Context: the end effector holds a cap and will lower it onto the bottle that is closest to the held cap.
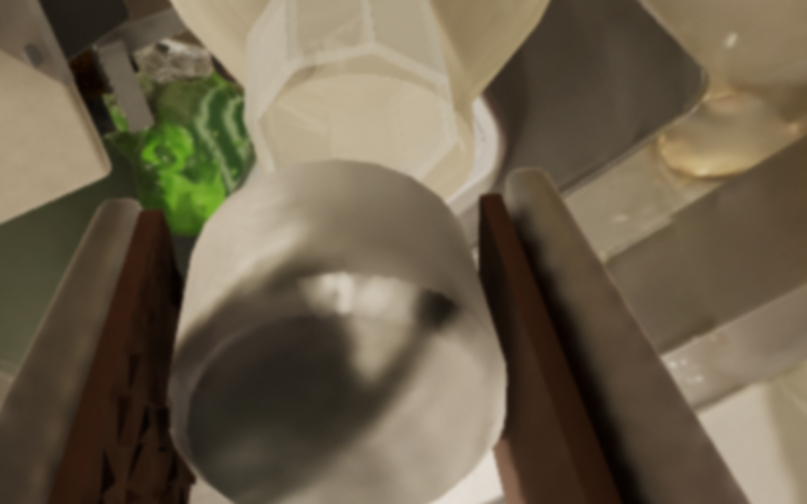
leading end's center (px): (332, 281)
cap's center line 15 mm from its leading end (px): (338, 385)
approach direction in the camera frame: [-0.07, -0.68, 0.73]
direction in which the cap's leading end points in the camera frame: [-0.07, -0.48, 0.87]
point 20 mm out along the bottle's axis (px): (365, 270)
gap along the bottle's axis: 15.2 mm
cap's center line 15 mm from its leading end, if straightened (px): (339, 411)
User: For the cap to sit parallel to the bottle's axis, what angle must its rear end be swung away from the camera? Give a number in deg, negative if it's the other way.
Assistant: 14.0
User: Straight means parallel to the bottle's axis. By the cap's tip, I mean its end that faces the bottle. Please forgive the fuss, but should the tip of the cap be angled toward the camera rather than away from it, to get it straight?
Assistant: Yes
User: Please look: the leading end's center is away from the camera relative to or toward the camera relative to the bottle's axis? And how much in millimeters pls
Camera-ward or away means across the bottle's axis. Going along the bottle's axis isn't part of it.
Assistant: 7.5 mm away
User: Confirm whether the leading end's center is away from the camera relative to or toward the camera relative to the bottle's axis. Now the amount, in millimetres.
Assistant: 7.5 mm away
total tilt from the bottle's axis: 14.0°
